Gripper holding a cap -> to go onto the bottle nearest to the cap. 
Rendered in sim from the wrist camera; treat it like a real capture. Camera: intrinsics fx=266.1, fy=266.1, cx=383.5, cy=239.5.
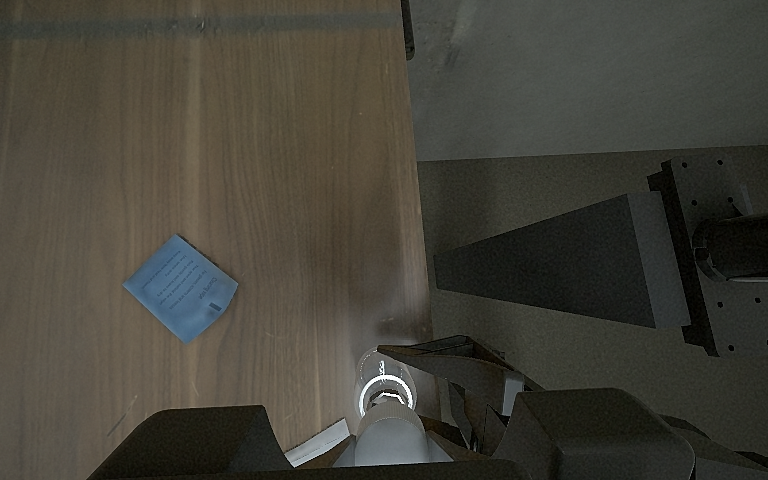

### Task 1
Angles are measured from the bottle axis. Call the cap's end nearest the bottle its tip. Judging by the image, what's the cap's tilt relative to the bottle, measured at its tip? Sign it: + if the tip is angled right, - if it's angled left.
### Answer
3°
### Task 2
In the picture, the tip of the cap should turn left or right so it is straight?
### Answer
left
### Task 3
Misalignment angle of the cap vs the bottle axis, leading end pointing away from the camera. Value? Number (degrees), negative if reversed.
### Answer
+2
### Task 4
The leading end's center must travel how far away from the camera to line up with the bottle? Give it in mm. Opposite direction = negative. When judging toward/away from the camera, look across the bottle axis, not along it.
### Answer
+0.1
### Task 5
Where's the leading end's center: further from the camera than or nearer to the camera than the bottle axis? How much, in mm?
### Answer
0.1 mm nearer
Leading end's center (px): (390, 438)
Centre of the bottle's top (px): (387, 414)
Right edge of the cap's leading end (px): (425, 432)
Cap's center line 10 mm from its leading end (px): (391, 450)
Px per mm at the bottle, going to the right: 1.6
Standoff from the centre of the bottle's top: 25.4 mm
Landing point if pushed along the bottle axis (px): (387, 414)
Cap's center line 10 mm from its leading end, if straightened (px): (392, 450)
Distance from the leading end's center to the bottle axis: 0.1 mm
